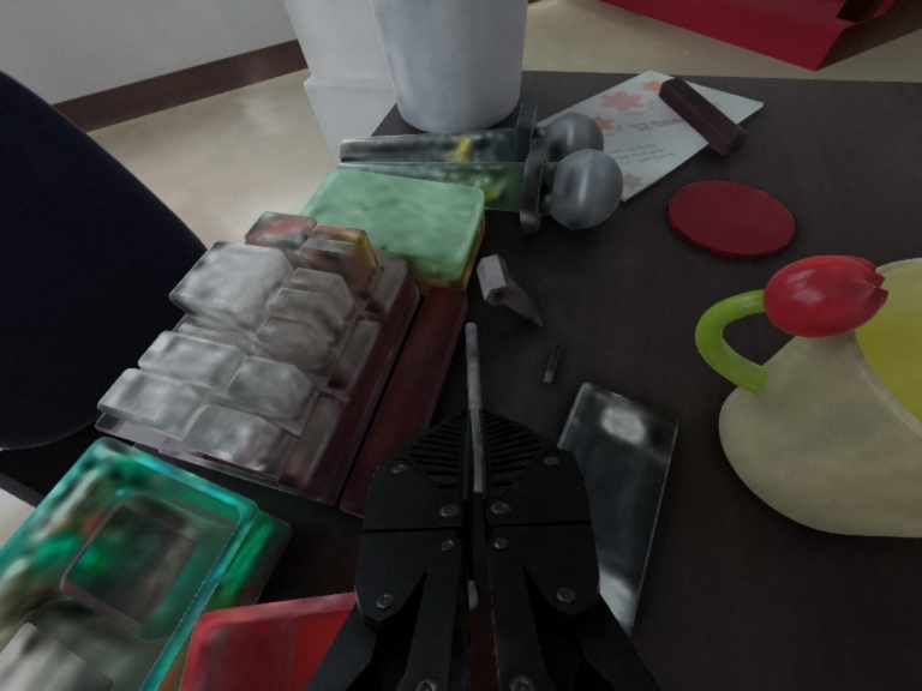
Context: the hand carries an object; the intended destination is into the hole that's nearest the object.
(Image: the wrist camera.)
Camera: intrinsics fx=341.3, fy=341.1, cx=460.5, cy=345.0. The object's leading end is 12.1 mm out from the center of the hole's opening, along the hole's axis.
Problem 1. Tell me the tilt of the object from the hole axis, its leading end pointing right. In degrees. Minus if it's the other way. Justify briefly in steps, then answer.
Leading end at (470, 325)
50 mm back along its center line: (475, 405)
If it were straight, that would be at (488, 405)
The difference has a component of 12.6 px left
At about 1.99 px/mm, that's 12.6 / 1.99 = 6.3 mm
Its back end leans asin(6.3 / 50) = 7° that way, so its leading end points right
Answer: +7

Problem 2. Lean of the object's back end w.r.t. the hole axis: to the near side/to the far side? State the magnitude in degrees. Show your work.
Leading end at (470, 325)
50 mm back along its center line: (475, 405)
If it were straight, that would be at (488, 405)
The difference has a component of 1.7 px to the near side
At about 0.75 px/mm, that's 1.7 / 0.75 = 2.3 mm
Its back end leans asin(2.3 / 50) = 3° that way, so its leading end points to the far side
Answer: Near side, 3°
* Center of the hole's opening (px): (499, 296)
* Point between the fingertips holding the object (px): (476, 439)
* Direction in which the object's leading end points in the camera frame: [-0.03, -0.84, 0.55]
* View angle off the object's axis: 54°
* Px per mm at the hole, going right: 1.7
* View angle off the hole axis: 52°
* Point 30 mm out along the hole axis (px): (512, 338)
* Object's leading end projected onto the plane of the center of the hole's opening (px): (467, 308)
